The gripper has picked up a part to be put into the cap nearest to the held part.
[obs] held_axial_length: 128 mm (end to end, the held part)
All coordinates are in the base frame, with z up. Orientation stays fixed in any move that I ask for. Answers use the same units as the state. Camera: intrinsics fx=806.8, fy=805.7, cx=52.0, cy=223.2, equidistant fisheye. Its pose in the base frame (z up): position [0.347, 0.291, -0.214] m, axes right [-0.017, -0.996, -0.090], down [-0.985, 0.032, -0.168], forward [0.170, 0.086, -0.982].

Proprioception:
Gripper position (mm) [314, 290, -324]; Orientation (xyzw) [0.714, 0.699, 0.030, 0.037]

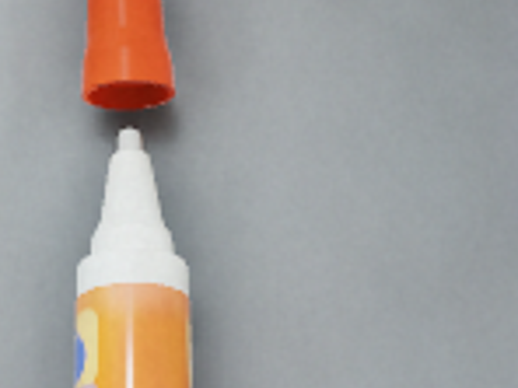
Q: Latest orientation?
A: [0.714, 0.699, 0.030, 0.037]
